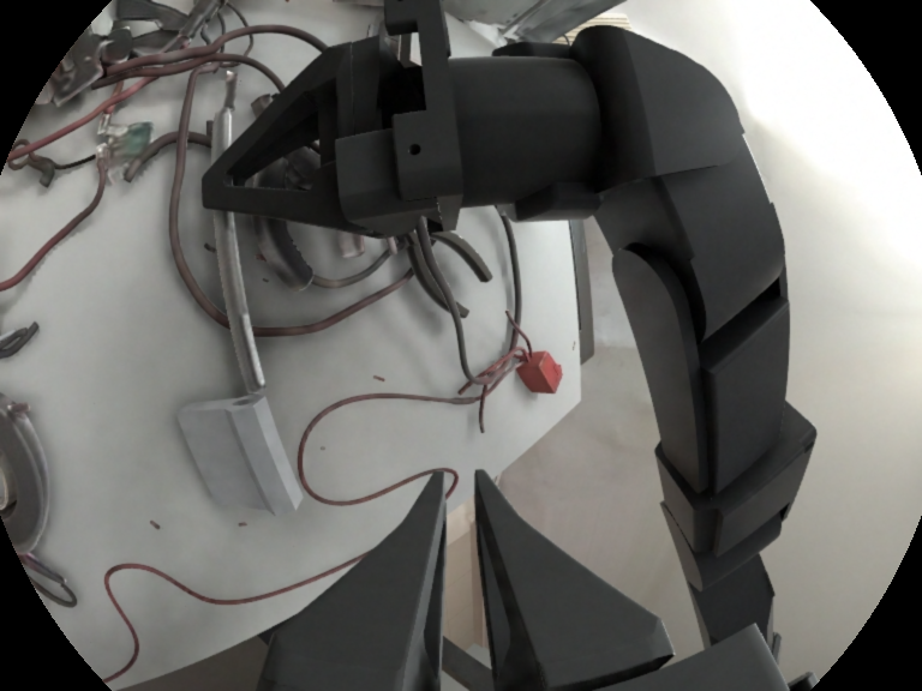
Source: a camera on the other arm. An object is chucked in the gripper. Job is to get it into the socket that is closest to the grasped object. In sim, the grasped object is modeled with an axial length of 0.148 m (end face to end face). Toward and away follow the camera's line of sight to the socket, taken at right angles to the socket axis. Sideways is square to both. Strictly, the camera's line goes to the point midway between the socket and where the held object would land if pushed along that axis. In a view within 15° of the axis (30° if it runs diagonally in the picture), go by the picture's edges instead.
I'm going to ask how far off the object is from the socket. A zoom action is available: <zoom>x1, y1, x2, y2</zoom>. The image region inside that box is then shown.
<zoom>210, 300, 340, 430</zoom>
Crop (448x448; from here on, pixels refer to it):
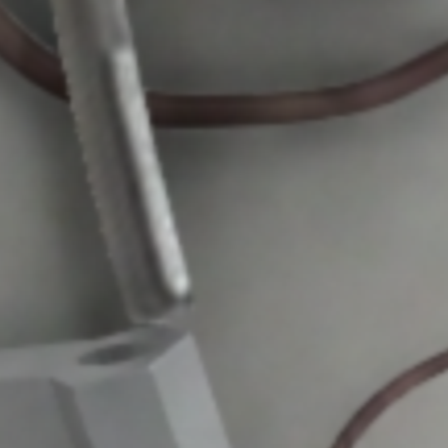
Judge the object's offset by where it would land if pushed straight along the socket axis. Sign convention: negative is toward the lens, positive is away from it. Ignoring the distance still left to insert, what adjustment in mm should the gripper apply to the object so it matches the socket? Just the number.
-3.8
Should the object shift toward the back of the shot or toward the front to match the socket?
Toward the front
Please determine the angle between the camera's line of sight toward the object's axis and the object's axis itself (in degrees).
75
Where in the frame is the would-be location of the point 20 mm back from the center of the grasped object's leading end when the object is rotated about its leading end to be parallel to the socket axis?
(120, 168)
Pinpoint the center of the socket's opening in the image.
(116, 353)
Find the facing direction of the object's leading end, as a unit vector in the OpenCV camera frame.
[0.12, 0.96, 0.25]
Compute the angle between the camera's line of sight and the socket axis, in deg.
75
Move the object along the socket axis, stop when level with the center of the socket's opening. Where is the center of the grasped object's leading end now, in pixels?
(165, 328)
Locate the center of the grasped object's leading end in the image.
(163, 323)
